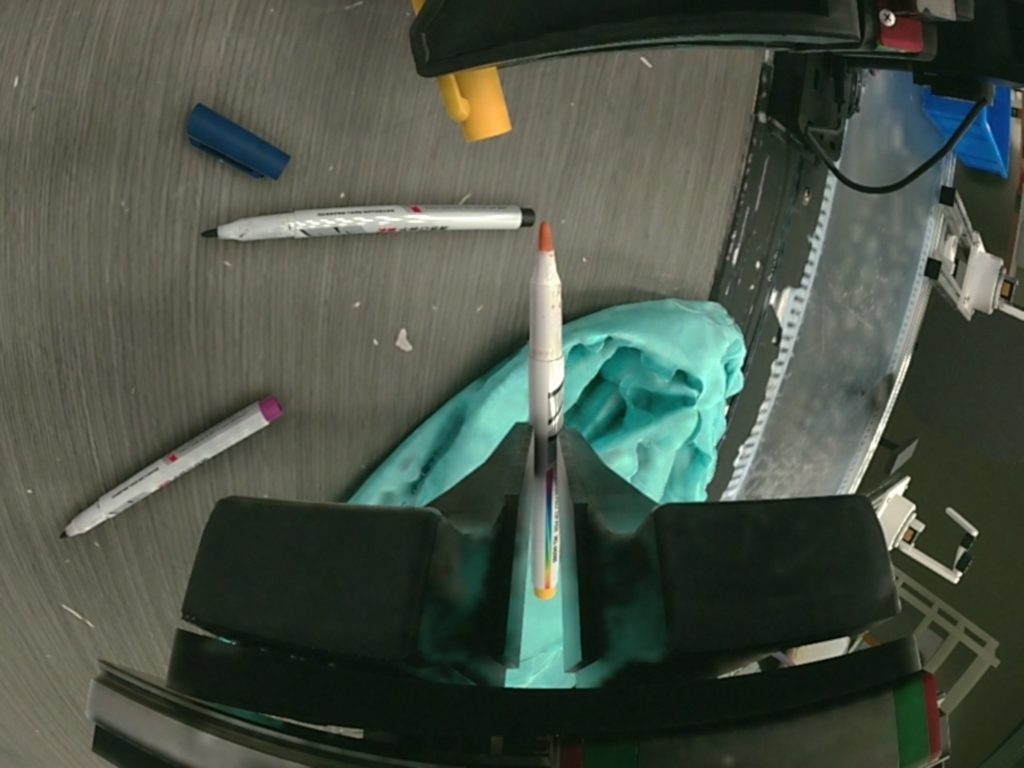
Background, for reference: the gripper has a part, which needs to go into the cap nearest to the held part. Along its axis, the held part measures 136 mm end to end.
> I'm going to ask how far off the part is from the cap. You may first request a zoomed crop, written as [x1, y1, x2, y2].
[340, 50, 630, 340]
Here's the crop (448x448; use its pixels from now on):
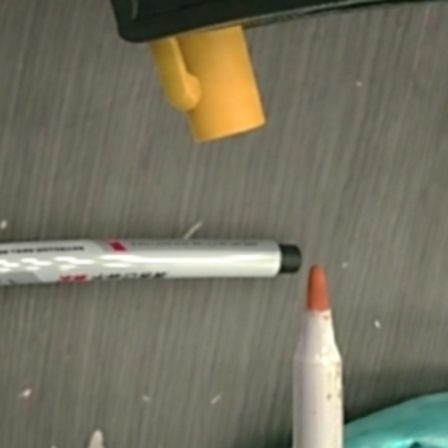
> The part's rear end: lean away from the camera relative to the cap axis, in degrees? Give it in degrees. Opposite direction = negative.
-8
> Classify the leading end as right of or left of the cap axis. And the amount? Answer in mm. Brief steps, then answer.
Leading end at [315, 264], cap at [230, 132]
Gap along the axis ≈ 24.6 mm
Pushed straight in, it lands at [279, 118]
Its miss has a component of 51.1 px right
Scale that way ≈ 6.67 px/mm
Offset = 51.1 / 6.67 = 7.7 mm
Final answer: right, 7.7 mm
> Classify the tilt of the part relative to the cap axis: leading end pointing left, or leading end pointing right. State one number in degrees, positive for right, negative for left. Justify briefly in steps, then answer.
Leading end at [315, 264]
20 mm back along its center line: [317, 381]
If it were straight, that would be at [341, 373]
The difference has a component of 25.1 px left
At about 5.84 px/mm, that's 25.1 / 5.84 = 4.3 mm
Its rear end leans asin(4.3 / 20) = 12° that way, so its leading end points right
Final answer: +12
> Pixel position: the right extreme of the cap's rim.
[259, 124]
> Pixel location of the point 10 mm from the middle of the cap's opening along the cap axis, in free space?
[247, 193]
